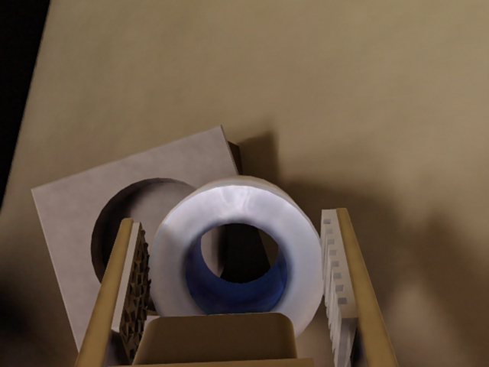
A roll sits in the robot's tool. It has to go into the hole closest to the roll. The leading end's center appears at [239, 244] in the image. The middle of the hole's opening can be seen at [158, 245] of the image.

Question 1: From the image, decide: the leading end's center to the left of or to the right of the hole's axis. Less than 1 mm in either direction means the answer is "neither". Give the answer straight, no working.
Right

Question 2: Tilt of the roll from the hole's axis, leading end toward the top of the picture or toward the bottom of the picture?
Up
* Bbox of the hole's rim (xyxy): [91, 178, 227, 315]
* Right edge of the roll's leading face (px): [309, 244]
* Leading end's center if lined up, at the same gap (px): [156, 245]
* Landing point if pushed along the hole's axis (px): [240, 245]
